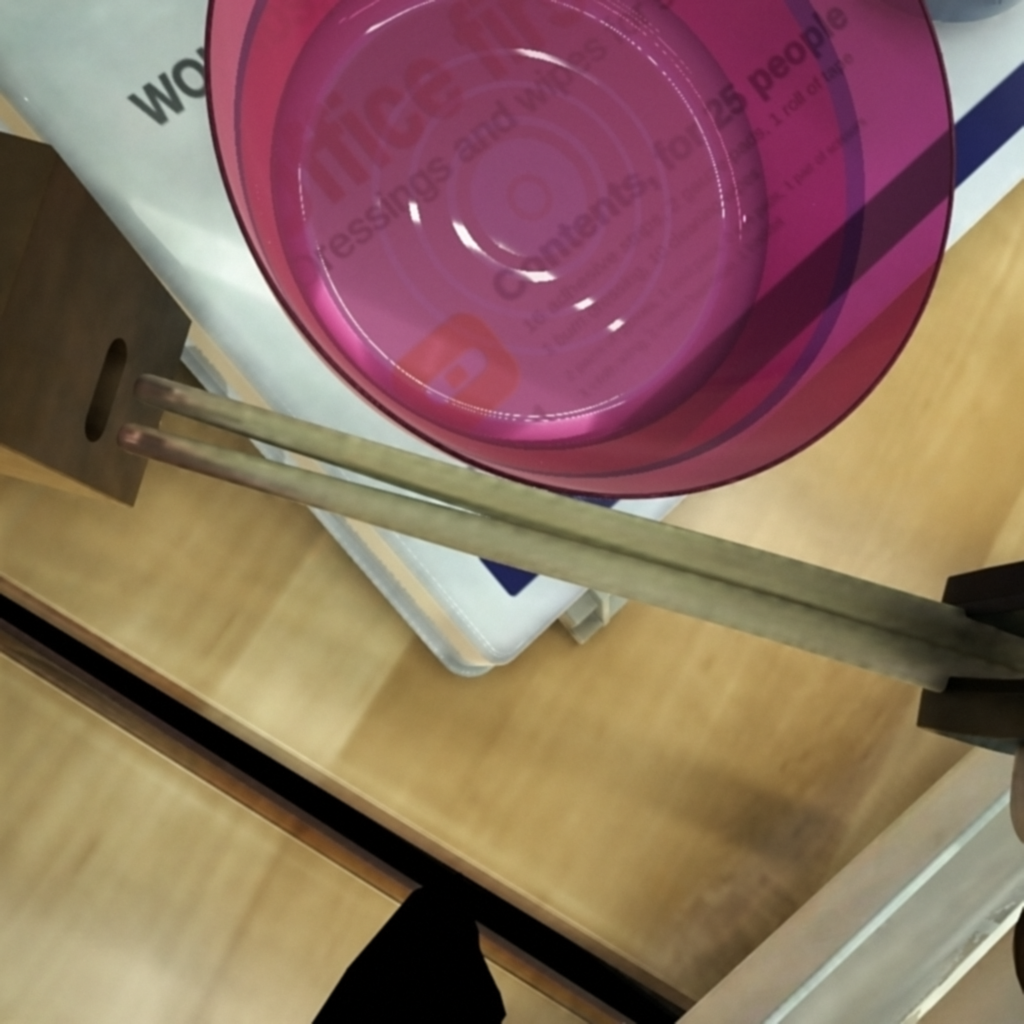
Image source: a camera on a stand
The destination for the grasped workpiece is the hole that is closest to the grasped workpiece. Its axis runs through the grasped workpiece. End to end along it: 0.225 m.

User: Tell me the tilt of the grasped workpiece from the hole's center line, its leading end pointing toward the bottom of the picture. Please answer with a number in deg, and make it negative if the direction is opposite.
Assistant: -1
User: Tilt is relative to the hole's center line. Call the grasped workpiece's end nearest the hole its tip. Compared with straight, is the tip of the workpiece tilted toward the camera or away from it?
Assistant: The tip is tilted 3° toward the camera.
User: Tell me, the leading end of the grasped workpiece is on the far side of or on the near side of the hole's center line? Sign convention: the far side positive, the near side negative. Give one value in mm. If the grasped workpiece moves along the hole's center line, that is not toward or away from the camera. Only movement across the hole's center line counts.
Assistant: -9.9
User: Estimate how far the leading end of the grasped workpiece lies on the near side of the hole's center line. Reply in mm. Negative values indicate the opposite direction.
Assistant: +9.9
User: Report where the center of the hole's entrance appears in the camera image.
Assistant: (106,389)
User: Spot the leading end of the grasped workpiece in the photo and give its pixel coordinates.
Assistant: (127,409)
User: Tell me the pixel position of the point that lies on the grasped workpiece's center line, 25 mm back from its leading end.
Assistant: (311,464)
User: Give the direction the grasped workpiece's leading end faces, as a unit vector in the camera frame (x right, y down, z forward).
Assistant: [-0.96, -0.28, -0.05]
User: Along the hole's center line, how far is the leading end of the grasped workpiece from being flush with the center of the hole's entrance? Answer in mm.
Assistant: 6.9 mm
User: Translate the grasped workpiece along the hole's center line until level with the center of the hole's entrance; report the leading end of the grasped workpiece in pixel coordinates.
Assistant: (77,396)
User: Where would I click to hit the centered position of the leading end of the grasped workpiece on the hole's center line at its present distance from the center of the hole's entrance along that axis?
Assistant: (153,402)
